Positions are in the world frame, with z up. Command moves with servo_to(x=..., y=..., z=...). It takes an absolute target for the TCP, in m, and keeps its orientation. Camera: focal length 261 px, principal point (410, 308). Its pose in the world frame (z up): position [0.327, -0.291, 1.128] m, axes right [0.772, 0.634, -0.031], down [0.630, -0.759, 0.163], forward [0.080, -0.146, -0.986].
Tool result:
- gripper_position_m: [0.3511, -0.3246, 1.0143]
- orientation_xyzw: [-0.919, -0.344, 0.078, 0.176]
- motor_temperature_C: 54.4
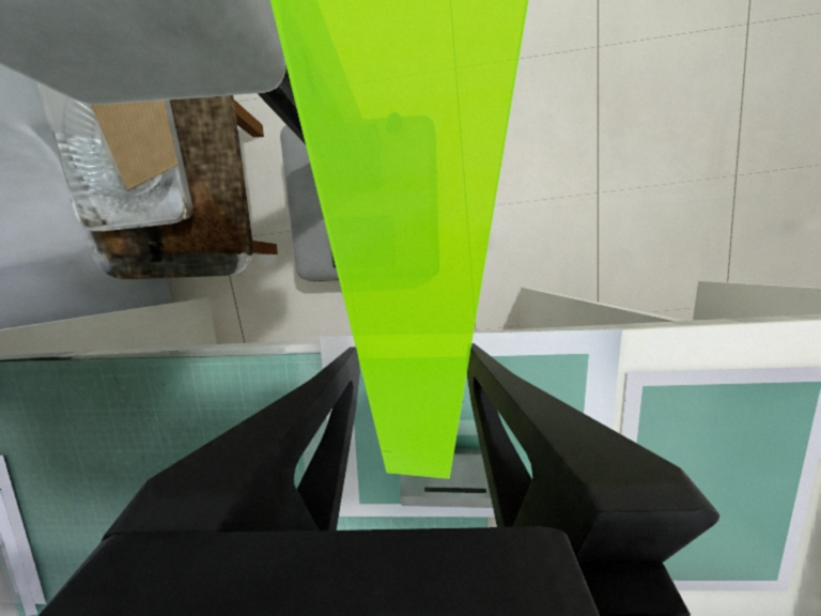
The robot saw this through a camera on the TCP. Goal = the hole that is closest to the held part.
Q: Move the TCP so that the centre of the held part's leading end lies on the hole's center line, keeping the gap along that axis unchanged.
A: servo_to(x=0.3759, y=-0.3069, z=1.0189)

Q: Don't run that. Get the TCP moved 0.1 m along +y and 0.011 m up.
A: servo_to(x=0.3511, y=-0.2246, z=1.0253)
